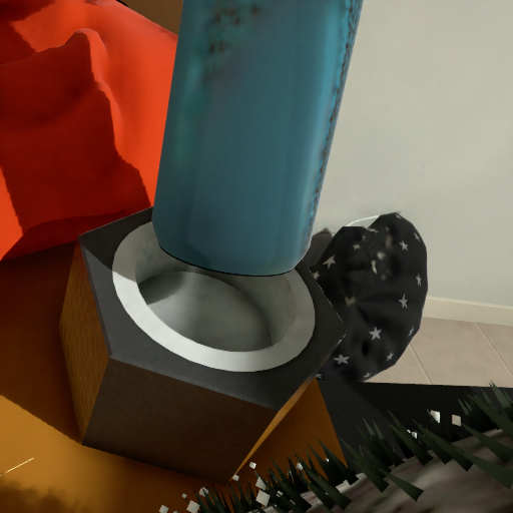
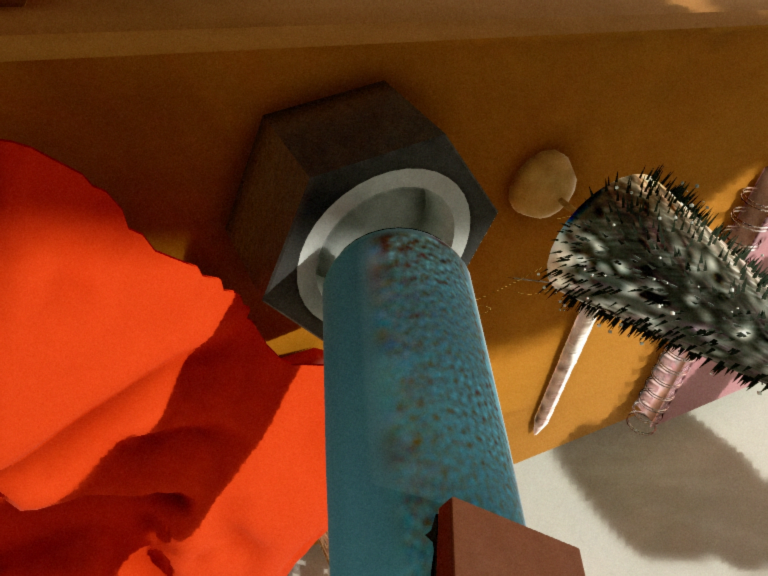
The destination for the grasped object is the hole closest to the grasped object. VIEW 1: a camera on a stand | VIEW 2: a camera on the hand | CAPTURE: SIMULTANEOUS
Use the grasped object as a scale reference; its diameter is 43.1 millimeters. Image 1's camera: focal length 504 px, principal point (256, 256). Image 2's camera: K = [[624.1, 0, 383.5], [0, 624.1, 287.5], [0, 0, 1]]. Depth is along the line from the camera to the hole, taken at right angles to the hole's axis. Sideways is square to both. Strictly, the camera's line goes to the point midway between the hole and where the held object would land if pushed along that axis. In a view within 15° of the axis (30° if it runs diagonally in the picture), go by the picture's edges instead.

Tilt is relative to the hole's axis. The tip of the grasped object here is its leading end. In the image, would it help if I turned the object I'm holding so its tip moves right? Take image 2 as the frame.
No
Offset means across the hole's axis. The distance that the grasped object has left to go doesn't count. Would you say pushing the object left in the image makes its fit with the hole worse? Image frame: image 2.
Yes
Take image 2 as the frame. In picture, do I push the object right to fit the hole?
Yes
